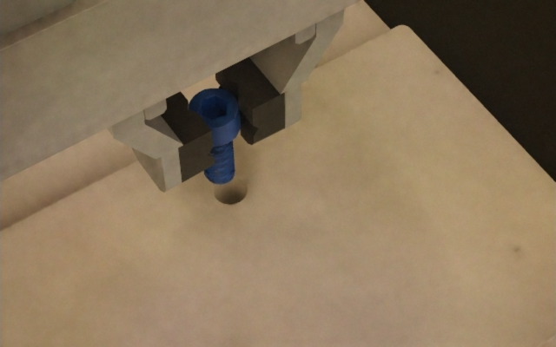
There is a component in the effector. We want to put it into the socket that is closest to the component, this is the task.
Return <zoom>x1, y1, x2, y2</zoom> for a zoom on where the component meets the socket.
<zoom>130, 70, 310, 250</zoom>
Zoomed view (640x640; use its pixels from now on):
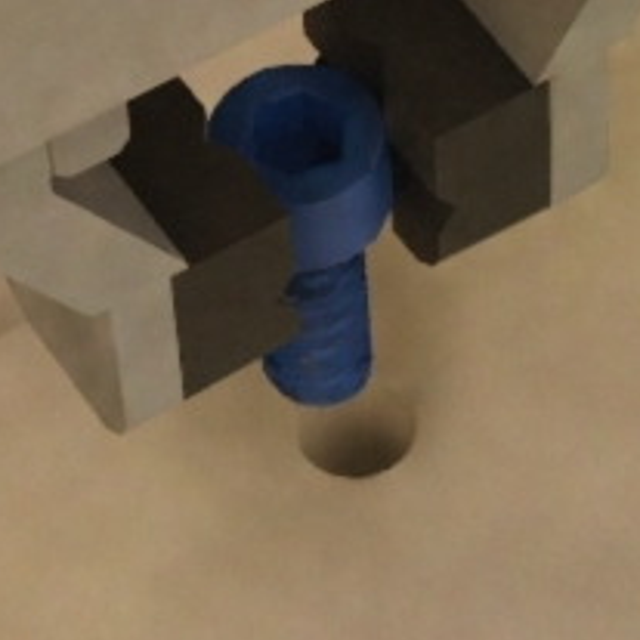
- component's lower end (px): [317, 363]
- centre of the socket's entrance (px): [355, 425]
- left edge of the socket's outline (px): [295, 429]
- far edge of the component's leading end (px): [314, 318]
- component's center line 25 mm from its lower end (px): [295, 159]
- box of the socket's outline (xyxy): [296, 376, 414, 474]
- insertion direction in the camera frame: [0.01, 0.57, 0.82]
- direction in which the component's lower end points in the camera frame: [0.03, 0.57, 0.82]
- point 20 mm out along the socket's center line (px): [345, 272]
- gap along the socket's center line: 11 mm
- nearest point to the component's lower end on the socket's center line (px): [350, 346]
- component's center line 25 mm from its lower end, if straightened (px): [302, 159]
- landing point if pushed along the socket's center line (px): [323, 441]
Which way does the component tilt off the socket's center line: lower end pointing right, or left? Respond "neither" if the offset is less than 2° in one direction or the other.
neither
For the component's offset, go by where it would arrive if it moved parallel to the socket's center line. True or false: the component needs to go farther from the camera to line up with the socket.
True
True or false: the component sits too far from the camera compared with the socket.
False
